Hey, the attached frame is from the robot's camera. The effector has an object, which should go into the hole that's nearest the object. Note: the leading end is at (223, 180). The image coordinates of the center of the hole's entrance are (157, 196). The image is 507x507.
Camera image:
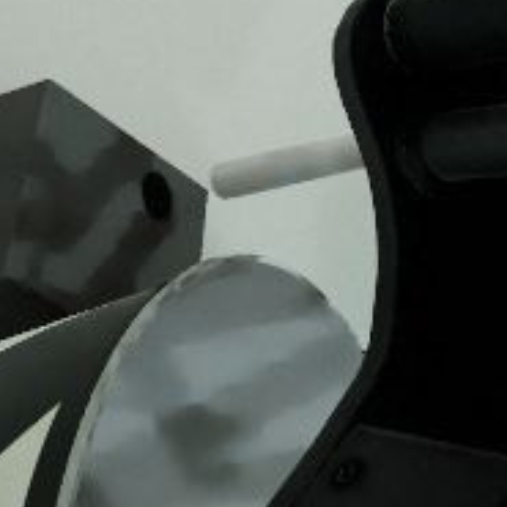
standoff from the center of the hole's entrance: 21.4 mm
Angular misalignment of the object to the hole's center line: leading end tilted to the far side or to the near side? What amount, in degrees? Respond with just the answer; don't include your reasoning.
far side, 14.7°
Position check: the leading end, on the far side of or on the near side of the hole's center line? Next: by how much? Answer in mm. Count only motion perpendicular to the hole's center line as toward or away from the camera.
near side, 5.4 mm
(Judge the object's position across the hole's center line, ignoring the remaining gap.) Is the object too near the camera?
Yes
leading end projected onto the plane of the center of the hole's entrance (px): (142, 199)
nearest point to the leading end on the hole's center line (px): (236, 177)
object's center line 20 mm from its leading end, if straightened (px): (305, 161)
